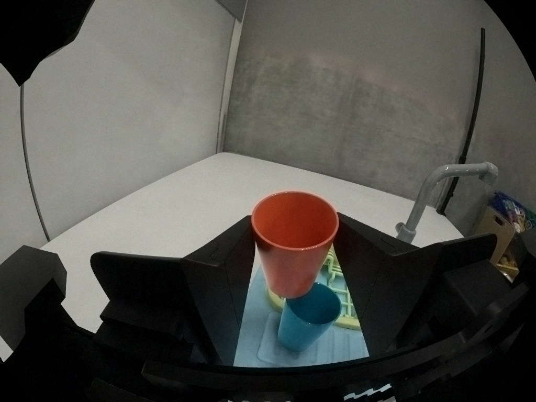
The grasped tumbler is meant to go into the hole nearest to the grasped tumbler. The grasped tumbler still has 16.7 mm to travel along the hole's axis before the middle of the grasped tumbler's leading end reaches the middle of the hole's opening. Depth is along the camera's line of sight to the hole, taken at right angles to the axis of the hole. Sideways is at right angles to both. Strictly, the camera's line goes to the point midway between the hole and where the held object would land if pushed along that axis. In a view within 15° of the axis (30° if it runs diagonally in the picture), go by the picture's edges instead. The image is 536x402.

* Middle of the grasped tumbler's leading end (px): [289, 277]
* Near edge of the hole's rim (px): [307, 322]
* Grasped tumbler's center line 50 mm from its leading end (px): [295, 220]
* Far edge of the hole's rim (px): [320, 284]
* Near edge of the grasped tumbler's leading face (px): [281, 297]
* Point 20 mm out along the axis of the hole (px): [324, 282]
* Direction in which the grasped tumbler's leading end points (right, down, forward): [0.03, 0.80, 0.60]
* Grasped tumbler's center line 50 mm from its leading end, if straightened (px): [311, 209]
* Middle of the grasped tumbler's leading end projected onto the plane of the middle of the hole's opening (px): [284, 294]
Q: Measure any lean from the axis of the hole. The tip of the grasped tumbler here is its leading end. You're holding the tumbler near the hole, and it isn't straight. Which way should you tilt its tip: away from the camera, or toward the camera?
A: toward
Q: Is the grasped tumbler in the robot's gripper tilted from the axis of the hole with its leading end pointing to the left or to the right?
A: Right
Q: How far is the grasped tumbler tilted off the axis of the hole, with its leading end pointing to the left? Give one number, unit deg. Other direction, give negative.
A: -5
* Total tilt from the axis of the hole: 16°
